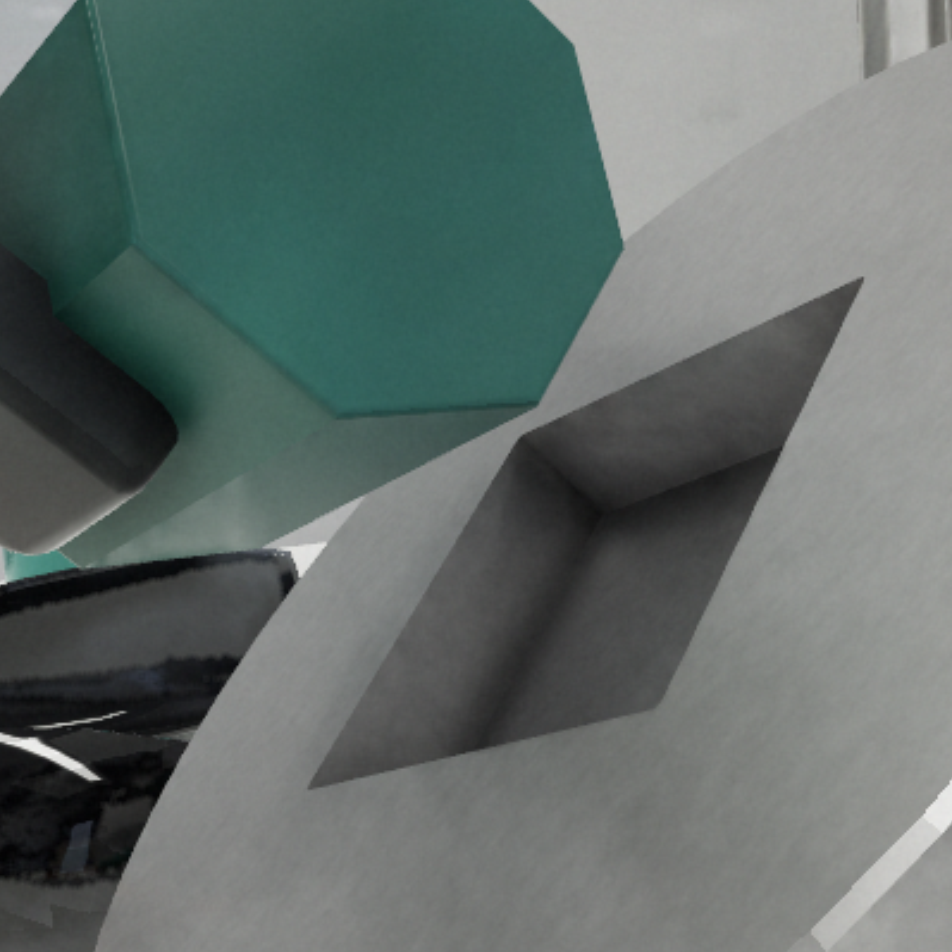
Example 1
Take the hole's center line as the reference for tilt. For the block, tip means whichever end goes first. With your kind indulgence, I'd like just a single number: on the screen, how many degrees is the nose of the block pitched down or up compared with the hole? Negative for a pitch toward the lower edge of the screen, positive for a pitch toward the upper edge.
+2°

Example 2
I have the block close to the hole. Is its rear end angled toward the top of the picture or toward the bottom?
Bottom

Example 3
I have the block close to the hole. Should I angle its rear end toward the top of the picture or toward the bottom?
Top

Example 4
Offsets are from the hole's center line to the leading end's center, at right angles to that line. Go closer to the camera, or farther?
Closer.

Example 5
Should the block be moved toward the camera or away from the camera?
toward the camera

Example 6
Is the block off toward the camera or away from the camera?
away from the camera
